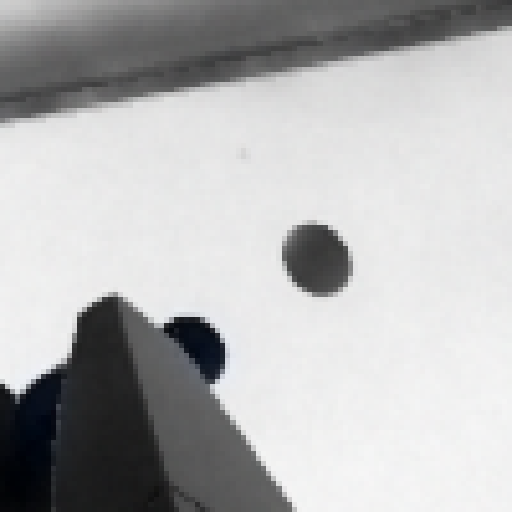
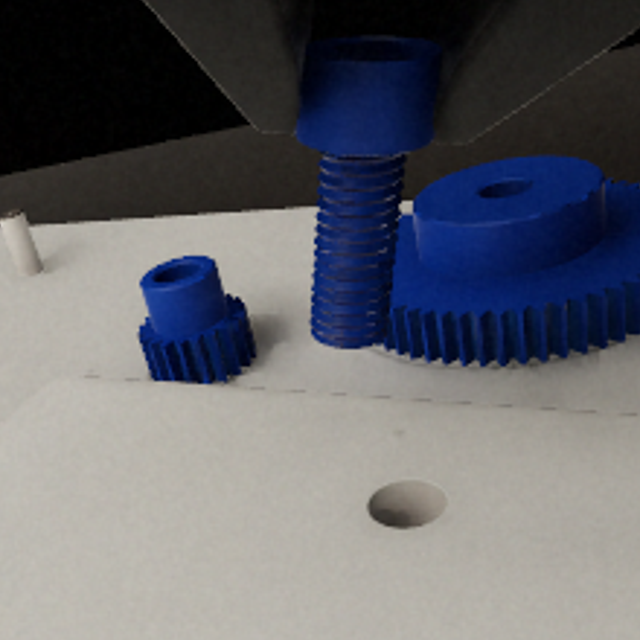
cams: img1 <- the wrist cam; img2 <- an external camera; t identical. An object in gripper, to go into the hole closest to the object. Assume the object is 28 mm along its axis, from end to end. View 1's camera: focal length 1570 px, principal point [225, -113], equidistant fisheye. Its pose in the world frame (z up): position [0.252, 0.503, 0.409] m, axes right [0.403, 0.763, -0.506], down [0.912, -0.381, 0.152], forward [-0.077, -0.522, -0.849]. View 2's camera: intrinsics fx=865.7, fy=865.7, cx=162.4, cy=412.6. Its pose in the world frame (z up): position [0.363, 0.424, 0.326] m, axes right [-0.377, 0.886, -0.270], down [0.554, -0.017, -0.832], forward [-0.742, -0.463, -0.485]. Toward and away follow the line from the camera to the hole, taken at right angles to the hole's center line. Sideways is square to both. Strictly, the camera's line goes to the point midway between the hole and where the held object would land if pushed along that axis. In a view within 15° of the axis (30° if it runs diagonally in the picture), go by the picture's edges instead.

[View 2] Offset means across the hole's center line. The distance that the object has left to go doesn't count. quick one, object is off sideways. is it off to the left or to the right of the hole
to the left
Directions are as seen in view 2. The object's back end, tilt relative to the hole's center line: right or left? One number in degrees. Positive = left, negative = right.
-14
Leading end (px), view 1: [191, 351]
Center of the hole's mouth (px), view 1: [315, 259]
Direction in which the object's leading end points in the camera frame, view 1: [0.34, -0.01, 0.94]
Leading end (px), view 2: [347, 331]
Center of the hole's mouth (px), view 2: [406, 502]
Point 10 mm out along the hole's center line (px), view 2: [395, 433]
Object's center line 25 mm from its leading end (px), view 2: [368, 85]
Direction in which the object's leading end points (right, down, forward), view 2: [0.04, 0.85, 0.53]
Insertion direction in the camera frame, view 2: [0.27, 0.83, 0.48]
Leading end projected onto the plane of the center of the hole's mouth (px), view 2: [380, 505]
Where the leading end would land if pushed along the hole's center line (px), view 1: [298, 271]
